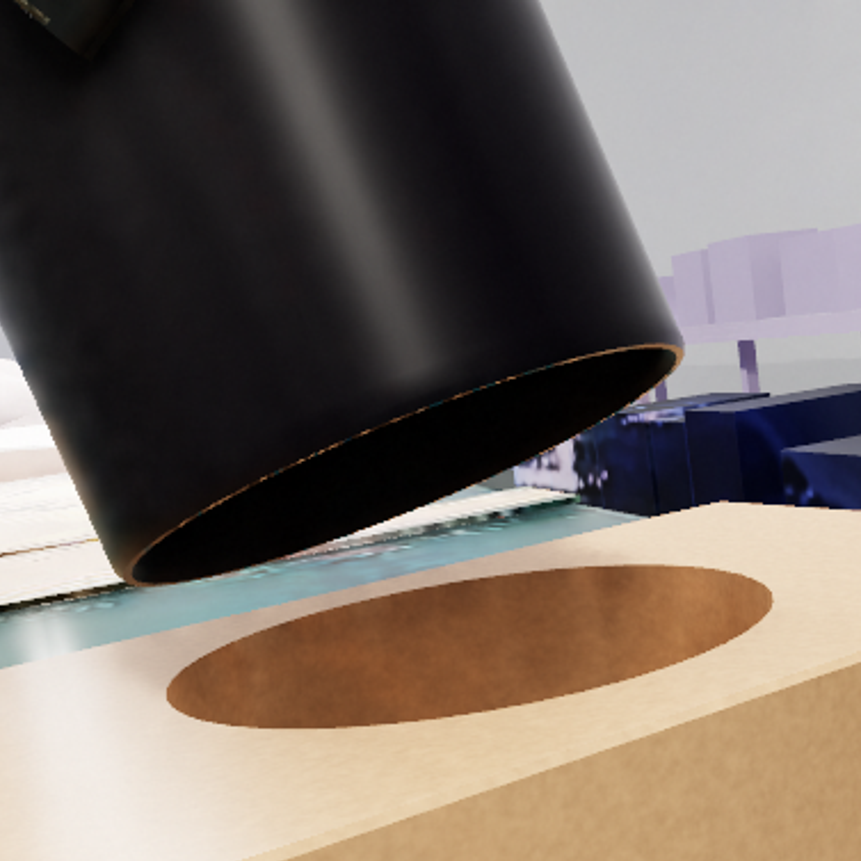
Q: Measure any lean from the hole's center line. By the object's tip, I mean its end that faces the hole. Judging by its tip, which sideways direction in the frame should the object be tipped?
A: Left

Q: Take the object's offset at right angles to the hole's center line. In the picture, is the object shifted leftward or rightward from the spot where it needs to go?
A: It's shifted leftward.

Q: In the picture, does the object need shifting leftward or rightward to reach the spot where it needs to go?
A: It needs shifting rightward.

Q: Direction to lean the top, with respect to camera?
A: Toward the camera.

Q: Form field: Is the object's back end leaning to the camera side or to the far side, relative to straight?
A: The back end leans 14° to the far side.

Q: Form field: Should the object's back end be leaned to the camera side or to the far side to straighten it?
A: The back end should be leaned 14° to the camera side.
